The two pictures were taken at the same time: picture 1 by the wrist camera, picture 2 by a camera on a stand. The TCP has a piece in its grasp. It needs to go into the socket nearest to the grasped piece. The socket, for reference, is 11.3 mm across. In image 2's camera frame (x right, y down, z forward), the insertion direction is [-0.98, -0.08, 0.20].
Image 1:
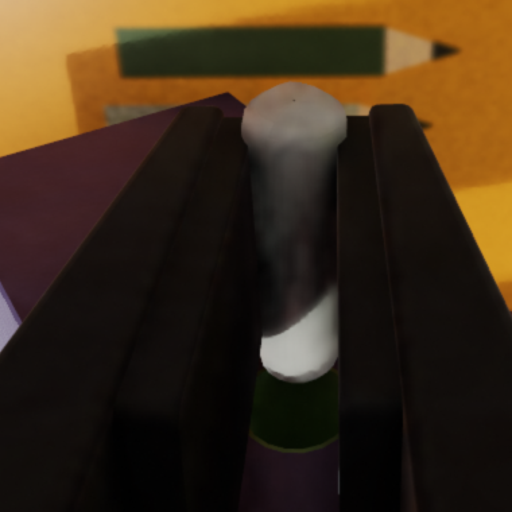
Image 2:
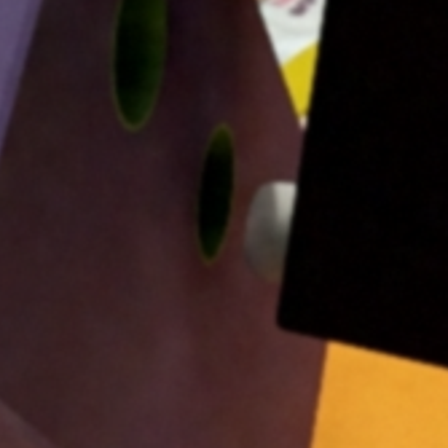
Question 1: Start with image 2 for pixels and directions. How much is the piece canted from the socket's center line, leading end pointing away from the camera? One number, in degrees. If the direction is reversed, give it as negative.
+0.5
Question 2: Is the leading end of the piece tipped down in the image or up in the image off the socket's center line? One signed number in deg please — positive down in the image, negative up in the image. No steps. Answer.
+1.3
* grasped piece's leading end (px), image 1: (299, 360)
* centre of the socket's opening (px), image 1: (297, 403)
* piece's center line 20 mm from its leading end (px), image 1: (296, 211)
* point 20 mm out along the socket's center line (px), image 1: (295, 252)
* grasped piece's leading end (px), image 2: (246, 230)
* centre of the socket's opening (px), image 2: (216, 193)
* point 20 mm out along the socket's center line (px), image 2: (446, 217)
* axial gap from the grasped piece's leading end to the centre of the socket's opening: 3 mm
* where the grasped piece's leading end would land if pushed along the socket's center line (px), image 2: (218, 227)
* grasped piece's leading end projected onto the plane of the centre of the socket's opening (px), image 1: (299, 377)
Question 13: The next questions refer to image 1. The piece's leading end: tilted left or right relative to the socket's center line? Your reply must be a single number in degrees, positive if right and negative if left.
+0.4
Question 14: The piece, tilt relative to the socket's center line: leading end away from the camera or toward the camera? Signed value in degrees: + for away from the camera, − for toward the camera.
+1.4
